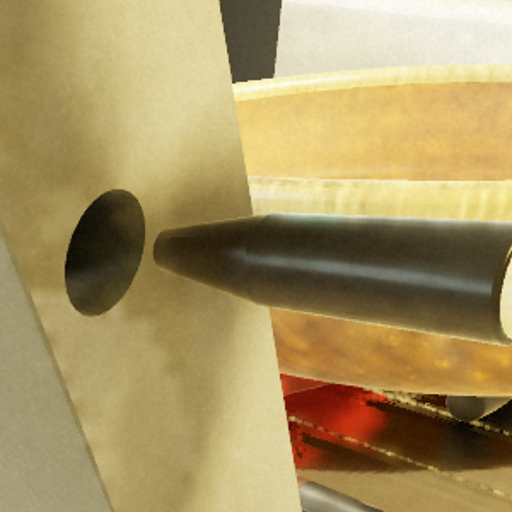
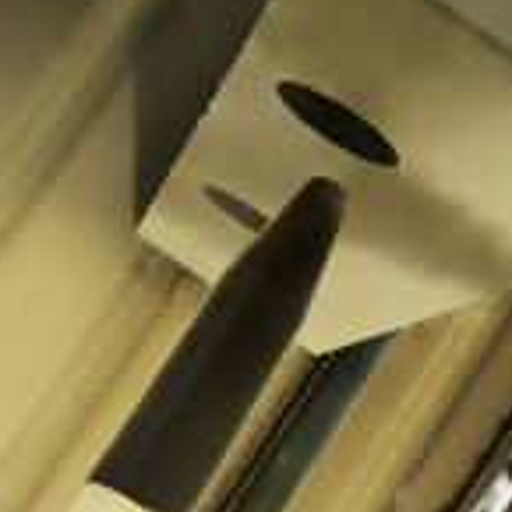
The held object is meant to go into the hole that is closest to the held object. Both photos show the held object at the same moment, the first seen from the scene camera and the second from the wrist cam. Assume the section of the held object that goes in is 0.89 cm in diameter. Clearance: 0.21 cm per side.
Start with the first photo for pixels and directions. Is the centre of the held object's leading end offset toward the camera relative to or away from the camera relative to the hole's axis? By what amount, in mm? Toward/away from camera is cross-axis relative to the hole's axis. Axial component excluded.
Away, 2.0 mm

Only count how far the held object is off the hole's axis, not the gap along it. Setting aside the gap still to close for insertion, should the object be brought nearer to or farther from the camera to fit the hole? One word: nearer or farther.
nearer

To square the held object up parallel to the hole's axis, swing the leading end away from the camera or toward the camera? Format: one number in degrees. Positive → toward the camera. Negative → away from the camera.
+7

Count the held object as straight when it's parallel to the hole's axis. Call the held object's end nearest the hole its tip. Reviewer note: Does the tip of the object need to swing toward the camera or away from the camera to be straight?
The tip needs to swing 7° toward the camera.

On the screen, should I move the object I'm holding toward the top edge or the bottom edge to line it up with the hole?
bottom

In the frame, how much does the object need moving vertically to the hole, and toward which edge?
1.9 mm, toward the bottom edge

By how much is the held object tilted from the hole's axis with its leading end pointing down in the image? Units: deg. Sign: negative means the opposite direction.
+7
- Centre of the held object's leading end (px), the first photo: (164, 249)
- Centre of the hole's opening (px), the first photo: (106, 254)
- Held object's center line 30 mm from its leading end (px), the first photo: (471, 280)
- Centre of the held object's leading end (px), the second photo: (331, 188)
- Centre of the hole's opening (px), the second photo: (337, 124)
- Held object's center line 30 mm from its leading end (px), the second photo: (155, 470)
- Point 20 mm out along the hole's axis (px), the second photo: (215, 308)
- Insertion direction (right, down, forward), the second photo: [0.55, -0.81, 0.20]
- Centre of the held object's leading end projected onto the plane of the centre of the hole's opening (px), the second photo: (361, 141)
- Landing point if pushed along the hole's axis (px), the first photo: (122, 238)
